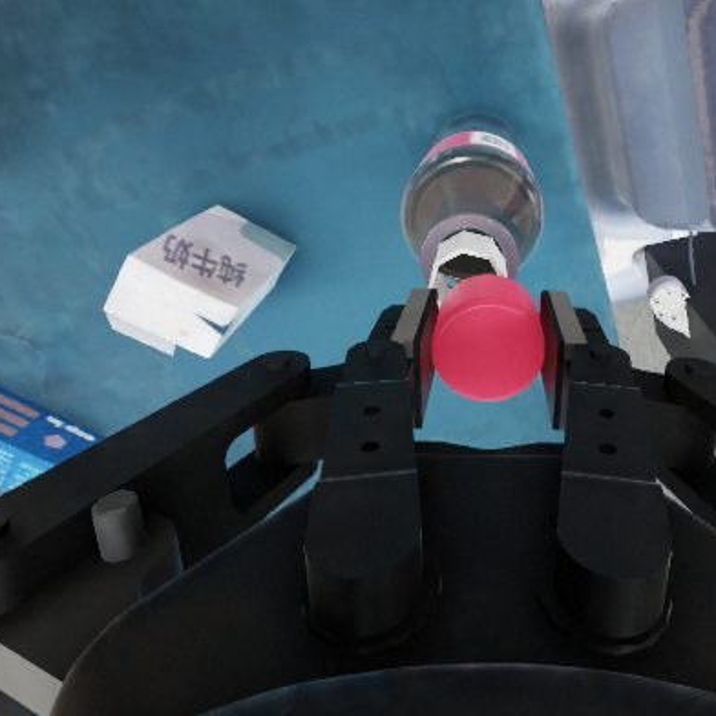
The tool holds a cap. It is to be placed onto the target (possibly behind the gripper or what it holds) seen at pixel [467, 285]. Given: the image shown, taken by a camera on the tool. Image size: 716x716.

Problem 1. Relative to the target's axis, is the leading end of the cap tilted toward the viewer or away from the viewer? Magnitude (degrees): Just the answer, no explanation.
4 degrees away
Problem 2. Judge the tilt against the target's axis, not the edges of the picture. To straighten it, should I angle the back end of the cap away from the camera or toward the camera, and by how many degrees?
Away from the camera, 4 degrees
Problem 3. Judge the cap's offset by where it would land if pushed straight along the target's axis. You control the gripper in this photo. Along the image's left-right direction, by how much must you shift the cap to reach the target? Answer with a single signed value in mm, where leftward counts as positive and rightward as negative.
+6.7 mm
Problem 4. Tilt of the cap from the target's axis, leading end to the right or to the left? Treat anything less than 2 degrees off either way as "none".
none
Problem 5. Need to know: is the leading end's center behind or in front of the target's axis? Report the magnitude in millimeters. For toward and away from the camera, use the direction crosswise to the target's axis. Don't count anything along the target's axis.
6.6 mm behind
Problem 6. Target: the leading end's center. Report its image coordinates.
(488, 322)
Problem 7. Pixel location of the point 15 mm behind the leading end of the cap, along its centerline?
(488, 344)
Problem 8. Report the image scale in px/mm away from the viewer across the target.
3.0
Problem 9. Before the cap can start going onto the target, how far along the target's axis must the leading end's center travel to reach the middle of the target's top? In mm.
11.6 mm
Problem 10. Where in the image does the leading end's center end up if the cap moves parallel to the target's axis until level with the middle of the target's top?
(488, 306)
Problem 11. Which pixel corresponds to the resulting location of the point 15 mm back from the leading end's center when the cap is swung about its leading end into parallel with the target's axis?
(488, 348)
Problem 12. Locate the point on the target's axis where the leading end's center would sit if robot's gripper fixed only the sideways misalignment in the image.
(466, 301)
